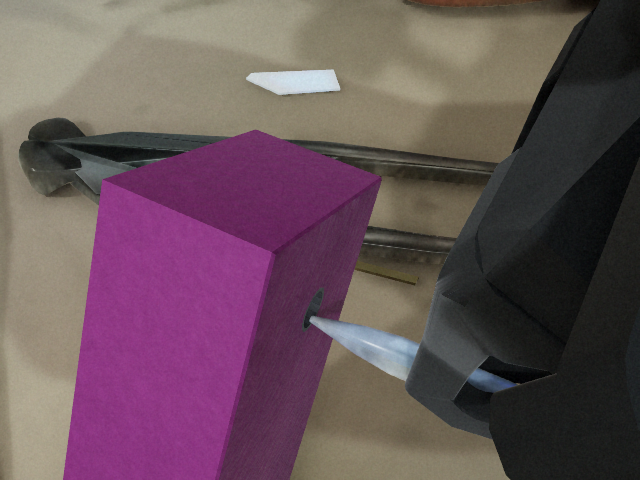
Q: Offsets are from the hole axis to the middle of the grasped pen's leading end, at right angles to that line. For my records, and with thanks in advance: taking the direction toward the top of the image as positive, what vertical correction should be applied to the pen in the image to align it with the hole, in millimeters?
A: +2.1 mm

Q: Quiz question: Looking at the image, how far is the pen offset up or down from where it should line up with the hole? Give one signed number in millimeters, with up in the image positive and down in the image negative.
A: -2.1 mm

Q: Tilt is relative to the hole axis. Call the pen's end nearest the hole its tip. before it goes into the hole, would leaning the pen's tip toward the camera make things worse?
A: no

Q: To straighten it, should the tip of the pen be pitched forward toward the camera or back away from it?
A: The tip should be pitched forward toward the camera.

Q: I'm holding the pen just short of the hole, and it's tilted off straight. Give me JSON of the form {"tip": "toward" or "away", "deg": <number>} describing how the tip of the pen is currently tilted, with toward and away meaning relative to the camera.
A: {"tip": "away", "deg": 7}
